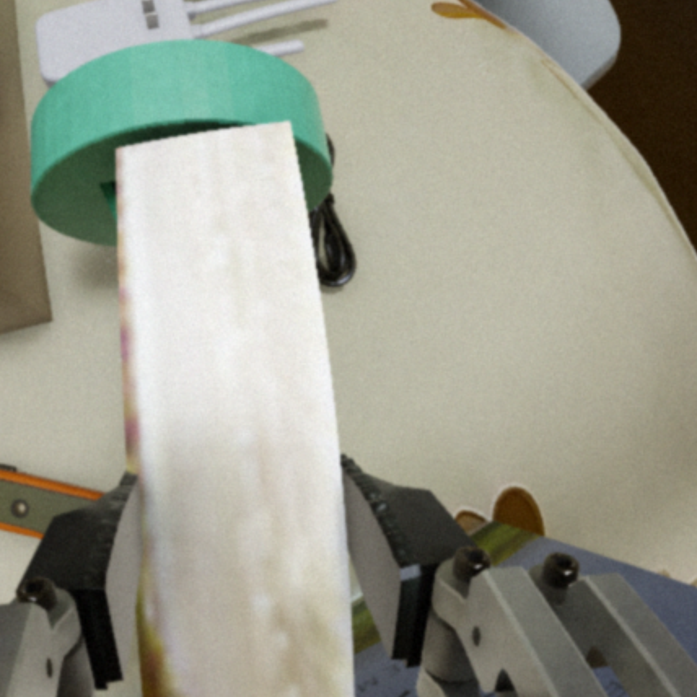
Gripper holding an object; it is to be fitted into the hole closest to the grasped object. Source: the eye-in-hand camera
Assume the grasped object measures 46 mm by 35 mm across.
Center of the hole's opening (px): (183, 199)
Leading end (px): (212, 169)
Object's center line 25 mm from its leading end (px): (219, 242)
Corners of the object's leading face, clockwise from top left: (116, 148), (289, 121), (294, 192), (148, 212)
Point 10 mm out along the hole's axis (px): (185, 225)
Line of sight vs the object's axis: 54°
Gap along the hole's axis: 6 mm
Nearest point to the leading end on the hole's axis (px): (184, 215)
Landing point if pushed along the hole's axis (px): (209, 150)
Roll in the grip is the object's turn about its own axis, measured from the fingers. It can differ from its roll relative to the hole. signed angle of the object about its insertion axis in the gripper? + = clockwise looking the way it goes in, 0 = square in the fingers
-8°
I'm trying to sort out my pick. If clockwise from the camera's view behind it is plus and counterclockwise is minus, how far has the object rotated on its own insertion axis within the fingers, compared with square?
-8°
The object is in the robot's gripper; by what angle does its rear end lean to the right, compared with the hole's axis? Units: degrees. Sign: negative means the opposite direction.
-1
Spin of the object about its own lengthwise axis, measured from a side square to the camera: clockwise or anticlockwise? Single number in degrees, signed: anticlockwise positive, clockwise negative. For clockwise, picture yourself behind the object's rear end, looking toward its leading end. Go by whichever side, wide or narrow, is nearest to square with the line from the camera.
+6
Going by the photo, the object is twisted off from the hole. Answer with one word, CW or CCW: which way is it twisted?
CCW
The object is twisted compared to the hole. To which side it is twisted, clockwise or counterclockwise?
Counterclockwise
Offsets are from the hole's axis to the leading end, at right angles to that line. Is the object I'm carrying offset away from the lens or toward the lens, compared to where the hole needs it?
It's offset toward the lens.
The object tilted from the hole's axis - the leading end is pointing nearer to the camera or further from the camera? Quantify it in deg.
9° further
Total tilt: 9°
